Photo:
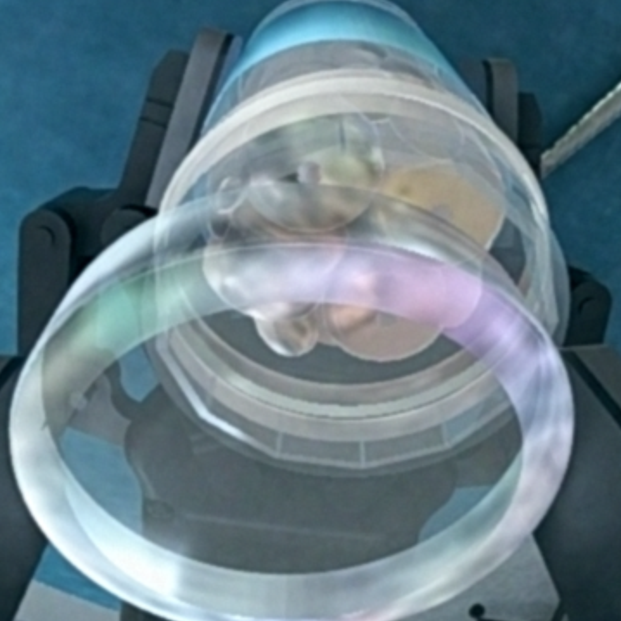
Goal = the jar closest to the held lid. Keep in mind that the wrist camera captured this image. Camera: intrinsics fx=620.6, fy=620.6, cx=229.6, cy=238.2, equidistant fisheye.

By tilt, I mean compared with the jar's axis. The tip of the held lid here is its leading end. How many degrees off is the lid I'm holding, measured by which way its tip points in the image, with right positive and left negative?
-5.1°
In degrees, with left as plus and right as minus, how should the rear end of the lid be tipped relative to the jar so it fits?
+5.1°
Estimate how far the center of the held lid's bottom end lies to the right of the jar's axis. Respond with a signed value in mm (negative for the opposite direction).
-7.7
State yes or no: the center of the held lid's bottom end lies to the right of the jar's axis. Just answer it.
No
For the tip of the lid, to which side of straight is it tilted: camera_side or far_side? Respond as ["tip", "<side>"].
["tip", "far_side"]
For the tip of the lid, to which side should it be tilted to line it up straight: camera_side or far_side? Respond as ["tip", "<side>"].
["tip", "camera_side"]
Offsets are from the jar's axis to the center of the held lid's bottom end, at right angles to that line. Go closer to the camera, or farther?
Closer.
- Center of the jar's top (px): (363, 340)
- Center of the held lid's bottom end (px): (292, 428)
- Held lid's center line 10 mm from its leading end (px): (294, 496)
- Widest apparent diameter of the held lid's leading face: 499 px
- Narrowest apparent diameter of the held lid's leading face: 389 px
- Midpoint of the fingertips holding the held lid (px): (293, 446)
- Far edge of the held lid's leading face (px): (294, 574)
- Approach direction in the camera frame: [0.14, -0.51, 0.85]
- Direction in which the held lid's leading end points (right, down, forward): [0.06, -0.41, 0.91]
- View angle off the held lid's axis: 41.8°
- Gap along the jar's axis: 11.2 mm
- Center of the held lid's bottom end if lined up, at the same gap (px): (365, 409)
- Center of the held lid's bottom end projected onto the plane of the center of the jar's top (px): (298, 360)
